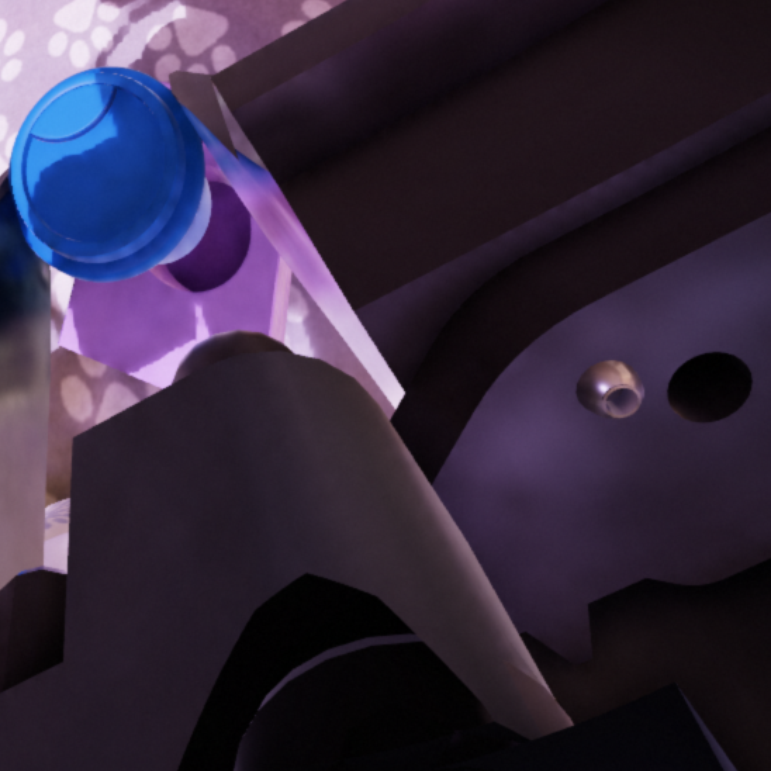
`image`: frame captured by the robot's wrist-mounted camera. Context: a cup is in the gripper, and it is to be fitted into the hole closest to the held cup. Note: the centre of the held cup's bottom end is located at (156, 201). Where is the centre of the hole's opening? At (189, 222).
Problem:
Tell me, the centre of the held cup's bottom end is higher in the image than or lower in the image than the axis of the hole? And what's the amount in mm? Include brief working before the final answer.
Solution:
Leading end at (156, 201), hole at (189, 222)
Gap along the axis ≈ 25.0 mm
Pushed straight in, it lands at (180, 217)
Its miss has a component of 5.7 px toward the top of the picture
Scale that way ≈ 3.96 px/mm
Offset = 5.7 / 3.96 = 1.4 mm
Answer: 1.4 mm higher
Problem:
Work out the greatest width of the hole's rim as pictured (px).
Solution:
131
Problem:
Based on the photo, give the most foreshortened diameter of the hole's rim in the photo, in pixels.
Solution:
117
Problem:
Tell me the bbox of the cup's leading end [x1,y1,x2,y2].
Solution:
[103, 145, 212, 264]
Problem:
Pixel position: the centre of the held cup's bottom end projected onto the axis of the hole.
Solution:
(166, 207)
